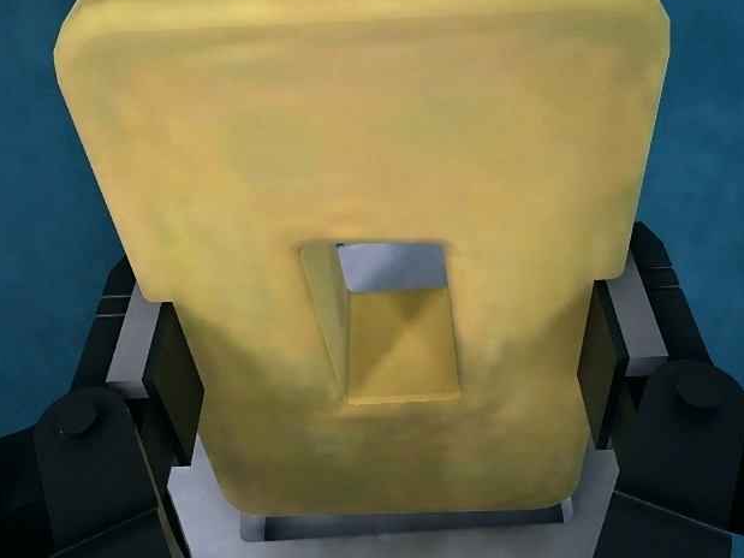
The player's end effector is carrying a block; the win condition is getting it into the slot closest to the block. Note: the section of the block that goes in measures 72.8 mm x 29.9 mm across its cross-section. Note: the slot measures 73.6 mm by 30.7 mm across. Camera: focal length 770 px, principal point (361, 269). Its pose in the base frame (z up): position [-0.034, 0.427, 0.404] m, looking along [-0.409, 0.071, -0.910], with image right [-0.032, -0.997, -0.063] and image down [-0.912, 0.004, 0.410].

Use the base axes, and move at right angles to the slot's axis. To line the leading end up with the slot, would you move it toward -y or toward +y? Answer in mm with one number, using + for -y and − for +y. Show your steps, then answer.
Move to the right ≈ 0.3 mm, along [0.22, -0.95, -0.21]
Move further from the camera ≈ 0.0 mm, along [0.46, 0.29, -0.84]
y: 0.3 × -0.95 + 0.0 × 0.29 = -0.3 mm
Final answer: 0.3

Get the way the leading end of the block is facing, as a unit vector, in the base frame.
[-0.94, 0.00, -0.35]

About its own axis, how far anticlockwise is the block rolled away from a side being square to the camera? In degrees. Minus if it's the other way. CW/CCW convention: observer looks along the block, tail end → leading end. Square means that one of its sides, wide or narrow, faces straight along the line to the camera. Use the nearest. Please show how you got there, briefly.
Across its leading end, its midline runs from (255, 459) to (536, 452)
Square to the camera, that would run from (255, 461) to (536, 451)
So it's rolled about 1° clockwise
Final answer: -1

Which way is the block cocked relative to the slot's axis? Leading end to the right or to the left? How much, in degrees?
Left, 8°

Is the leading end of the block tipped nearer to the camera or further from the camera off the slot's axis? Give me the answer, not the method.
Nearer

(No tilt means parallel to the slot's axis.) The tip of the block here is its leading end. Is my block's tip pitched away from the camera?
No.

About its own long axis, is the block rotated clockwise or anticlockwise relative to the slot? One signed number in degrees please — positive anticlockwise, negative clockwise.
0

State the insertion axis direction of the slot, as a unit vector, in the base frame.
[-0.86, -0.09, -0.50]

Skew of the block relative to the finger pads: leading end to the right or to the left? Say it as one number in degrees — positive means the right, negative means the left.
-1
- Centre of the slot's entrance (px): (399, 465)
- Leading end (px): (395, 456)
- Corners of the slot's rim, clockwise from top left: (248, 416), (551, 391), (575, 522), (238, 543)
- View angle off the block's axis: 32°
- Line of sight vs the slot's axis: 22°
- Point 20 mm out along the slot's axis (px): (388, 429)
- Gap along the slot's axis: 5.6 mm
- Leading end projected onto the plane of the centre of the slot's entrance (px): (398, 465)
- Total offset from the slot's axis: 0.3 mm
